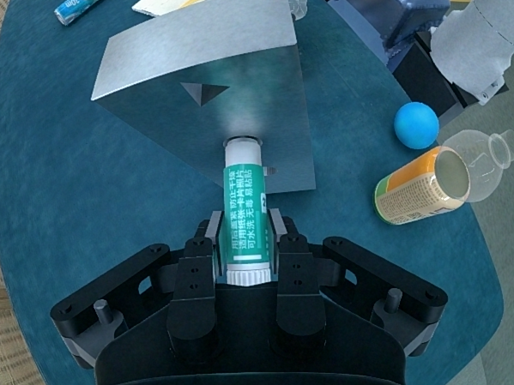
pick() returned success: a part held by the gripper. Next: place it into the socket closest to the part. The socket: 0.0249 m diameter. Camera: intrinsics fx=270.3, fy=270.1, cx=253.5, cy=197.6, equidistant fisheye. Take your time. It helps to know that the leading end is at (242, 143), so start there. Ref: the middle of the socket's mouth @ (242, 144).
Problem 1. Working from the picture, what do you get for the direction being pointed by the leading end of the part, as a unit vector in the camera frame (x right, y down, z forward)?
[-0.05, -0.98, 0.19]
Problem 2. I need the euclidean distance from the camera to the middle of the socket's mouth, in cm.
17.2 cm
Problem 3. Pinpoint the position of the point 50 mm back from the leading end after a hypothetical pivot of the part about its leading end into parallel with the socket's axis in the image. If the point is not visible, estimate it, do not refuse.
(245, 225)
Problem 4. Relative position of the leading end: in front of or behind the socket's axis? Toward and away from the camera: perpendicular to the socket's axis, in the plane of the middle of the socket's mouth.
in front
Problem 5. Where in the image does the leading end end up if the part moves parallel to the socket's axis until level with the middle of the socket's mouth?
(242, 141)
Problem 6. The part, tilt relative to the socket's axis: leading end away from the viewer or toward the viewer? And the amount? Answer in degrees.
toward, 1 degree
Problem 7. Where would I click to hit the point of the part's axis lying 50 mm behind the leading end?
(246, 225)
